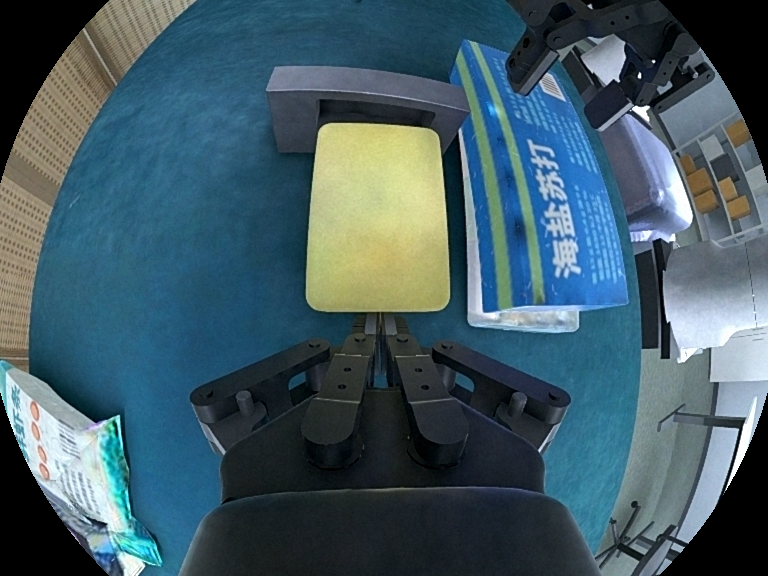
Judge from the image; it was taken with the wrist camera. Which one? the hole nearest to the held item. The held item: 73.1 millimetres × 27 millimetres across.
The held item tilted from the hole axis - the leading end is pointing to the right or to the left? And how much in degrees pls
0 deg
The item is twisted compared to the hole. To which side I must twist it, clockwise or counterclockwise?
Clockwise
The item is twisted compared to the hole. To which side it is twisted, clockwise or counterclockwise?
Counterclockwise
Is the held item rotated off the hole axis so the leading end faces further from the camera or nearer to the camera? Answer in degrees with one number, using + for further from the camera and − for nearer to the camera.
-4
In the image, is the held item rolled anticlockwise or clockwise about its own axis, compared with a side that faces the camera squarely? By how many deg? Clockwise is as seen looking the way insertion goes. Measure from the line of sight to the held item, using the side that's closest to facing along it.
5 deg clockwise
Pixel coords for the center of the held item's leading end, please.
(378, 135)
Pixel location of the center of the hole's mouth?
(374, 119)
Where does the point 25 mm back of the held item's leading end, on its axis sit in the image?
(377, 167)
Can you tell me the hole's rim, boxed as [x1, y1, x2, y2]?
[315, 98, 437, 140]
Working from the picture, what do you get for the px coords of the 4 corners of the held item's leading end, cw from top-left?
(324, 121), (433, 127), (423, 150), (327, 146)
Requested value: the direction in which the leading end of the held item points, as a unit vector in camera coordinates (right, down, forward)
[0.00, -0.99, 0.10]
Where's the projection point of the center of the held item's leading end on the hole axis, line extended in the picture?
(374, 132)
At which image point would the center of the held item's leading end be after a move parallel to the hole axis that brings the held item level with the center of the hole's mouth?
(378, 122)
